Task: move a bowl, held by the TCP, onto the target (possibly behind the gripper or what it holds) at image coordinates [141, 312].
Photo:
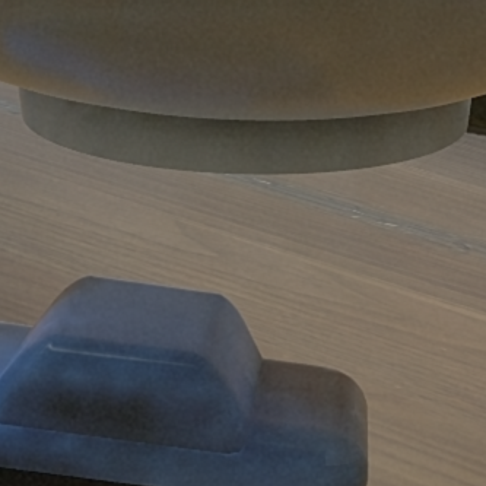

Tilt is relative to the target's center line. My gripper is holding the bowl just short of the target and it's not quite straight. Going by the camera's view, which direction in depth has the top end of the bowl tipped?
Toward the camera
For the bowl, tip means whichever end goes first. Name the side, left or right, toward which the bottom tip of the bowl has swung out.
right
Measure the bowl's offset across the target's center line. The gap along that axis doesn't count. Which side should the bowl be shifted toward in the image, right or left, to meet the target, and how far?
Left, 10.8 mm
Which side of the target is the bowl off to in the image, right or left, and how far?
Right, 10.8 mm
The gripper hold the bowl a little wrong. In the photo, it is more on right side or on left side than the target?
Right side
